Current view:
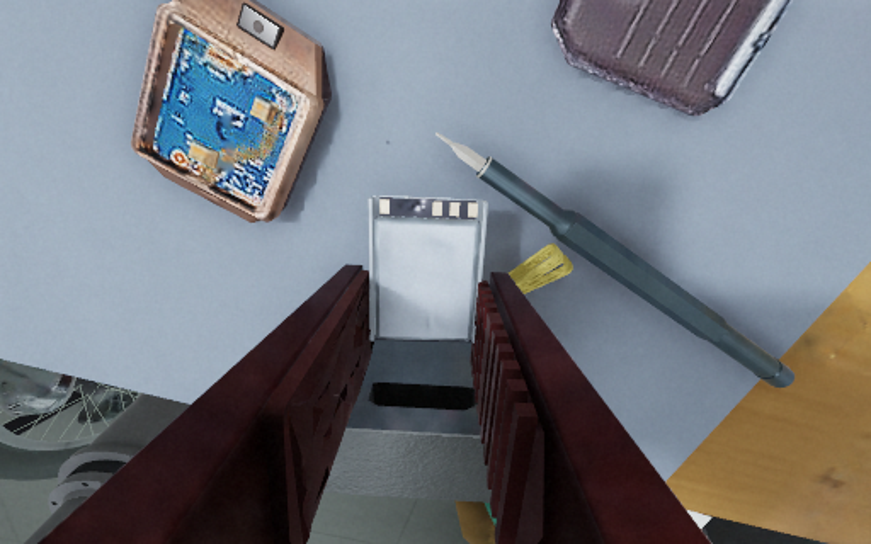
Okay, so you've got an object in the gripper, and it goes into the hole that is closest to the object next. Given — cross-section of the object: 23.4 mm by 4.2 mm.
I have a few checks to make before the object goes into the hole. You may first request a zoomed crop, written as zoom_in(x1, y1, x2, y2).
zoom_in(200, 120, 600, 520)
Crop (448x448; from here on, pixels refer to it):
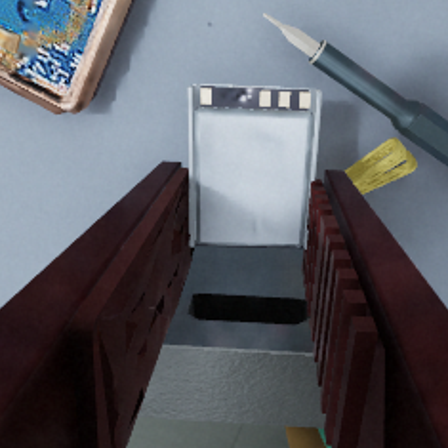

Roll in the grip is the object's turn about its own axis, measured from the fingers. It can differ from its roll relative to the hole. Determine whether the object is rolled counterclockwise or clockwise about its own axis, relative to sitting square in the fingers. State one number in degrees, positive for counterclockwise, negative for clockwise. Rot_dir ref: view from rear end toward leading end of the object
2

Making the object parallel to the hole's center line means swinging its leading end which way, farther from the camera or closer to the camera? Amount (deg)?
Farther, 9°

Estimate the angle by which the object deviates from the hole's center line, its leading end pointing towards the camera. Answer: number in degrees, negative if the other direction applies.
9

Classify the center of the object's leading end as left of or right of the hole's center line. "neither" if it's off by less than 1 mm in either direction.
neither

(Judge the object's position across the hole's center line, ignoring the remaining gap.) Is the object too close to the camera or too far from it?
Too close

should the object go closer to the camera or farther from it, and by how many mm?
farther from the camera, 4.8 mm

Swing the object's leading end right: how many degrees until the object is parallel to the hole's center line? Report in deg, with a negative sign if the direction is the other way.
0

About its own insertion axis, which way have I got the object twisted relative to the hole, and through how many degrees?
Counterclockwise, through 3 degrees.

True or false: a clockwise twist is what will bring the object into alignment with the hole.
True

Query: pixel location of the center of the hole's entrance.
[248, 308]

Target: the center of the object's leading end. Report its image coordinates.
[249, 246]

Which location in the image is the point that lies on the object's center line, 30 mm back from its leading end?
[255, 92]

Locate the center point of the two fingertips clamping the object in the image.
[250, 219]

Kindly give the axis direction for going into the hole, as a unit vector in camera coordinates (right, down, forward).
[-0.04, 0.91, 0.42]

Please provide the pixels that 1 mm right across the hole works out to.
4.3

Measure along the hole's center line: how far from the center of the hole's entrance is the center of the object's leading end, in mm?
21.0 mm

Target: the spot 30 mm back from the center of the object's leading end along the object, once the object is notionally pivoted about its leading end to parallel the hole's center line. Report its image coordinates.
[254, 96]

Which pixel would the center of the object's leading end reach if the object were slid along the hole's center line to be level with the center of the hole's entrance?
[247, 324]

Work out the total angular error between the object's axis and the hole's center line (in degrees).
9°
